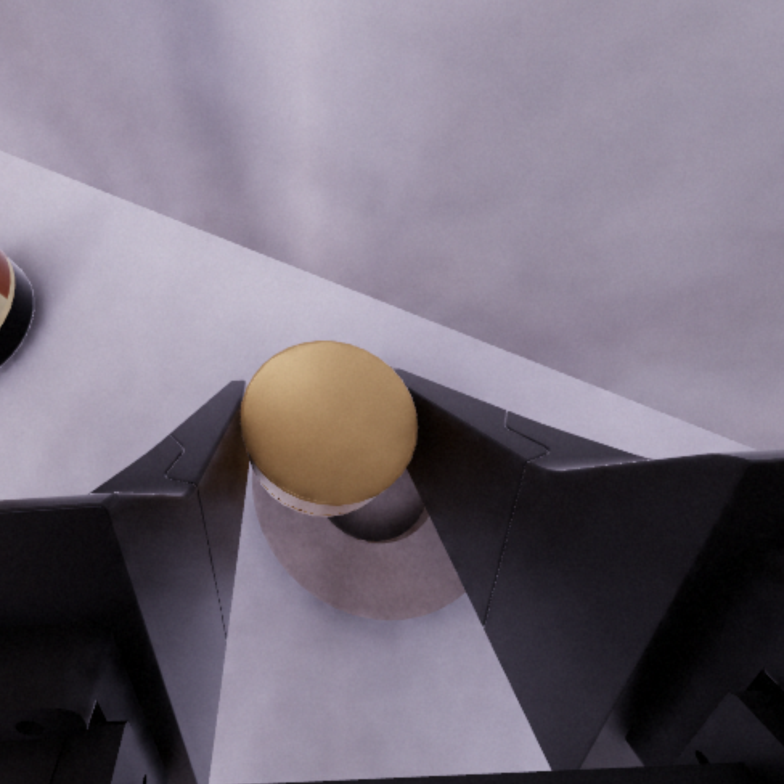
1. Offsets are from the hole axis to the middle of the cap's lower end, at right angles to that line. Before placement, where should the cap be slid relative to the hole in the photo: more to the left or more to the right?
It should be slid more to the right.
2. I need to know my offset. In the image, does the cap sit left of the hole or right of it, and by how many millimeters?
Left of it, 18 mm
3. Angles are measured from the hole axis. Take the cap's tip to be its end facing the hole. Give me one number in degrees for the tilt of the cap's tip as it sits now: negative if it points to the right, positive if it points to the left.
+3°
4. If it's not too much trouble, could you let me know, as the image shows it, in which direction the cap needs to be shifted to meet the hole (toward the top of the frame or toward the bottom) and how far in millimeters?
Toward the bottom of the frame, 7 mm
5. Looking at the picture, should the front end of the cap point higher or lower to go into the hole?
higher
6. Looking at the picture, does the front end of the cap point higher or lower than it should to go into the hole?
lower
